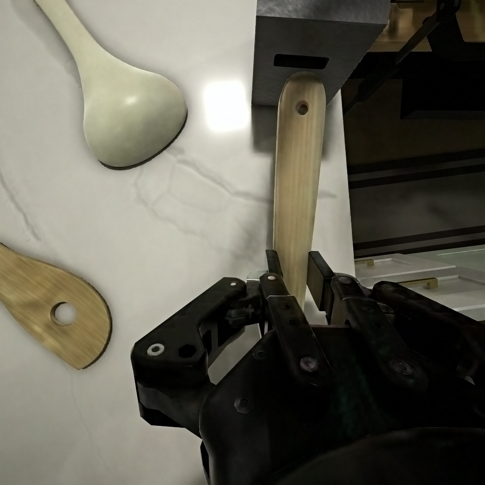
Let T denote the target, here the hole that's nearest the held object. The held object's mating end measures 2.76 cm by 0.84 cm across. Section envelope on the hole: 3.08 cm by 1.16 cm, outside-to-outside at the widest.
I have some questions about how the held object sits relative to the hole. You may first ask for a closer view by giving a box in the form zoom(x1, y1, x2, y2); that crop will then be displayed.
zoom(220, 30, 430, 240)
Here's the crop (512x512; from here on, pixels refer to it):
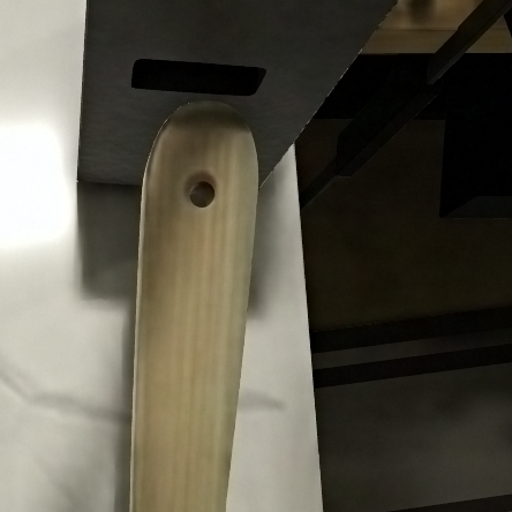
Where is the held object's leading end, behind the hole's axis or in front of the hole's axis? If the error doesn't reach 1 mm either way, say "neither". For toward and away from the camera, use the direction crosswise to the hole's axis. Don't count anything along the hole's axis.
behind
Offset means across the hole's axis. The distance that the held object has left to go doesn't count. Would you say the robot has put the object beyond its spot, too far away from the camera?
Yes
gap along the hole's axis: 5 mm
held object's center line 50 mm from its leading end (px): (187, 321)
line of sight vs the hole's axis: 60°
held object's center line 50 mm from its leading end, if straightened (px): (187, 319)
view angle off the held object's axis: 66°
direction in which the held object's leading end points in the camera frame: [0.05, -0.98, -0.17]
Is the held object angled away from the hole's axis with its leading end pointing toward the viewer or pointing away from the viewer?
toward
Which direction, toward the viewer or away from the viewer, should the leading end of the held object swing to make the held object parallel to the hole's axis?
away
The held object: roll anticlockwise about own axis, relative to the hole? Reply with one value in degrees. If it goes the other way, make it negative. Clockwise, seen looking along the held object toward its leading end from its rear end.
-1
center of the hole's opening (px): (196, 78)
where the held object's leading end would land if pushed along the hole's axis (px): (207, 83)
